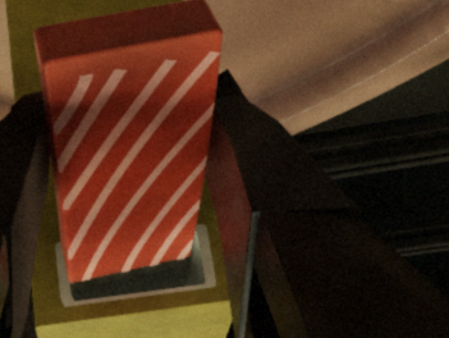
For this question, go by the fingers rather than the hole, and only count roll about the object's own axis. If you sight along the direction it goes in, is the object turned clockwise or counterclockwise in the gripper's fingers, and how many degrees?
Counterclockwise, 12 degrees

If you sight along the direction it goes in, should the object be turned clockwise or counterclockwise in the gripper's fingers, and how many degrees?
Clockwise, 12 degrees

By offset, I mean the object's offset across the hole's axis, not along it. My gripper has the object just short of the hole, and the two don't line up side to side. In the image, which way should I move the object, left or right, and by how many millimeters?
Right, 2.1 mm

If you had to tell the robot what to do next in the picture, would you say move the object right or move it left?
I'd say move it right.

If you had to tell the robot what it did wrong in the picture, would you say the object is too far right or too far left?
I'd say it's too far left.

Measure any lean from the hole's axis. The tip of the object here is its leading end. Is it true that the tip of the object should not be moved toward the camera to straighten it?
Yes

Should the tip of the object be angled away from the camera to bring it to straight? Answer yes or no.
yes

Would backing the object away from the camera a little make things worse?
Yes

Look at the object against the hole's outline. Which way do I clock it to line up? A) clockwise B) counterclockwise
A

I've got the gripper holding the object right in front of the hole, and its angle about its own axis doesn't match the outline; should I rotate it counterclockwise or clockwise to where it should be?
Rotate it 6° clockwise.
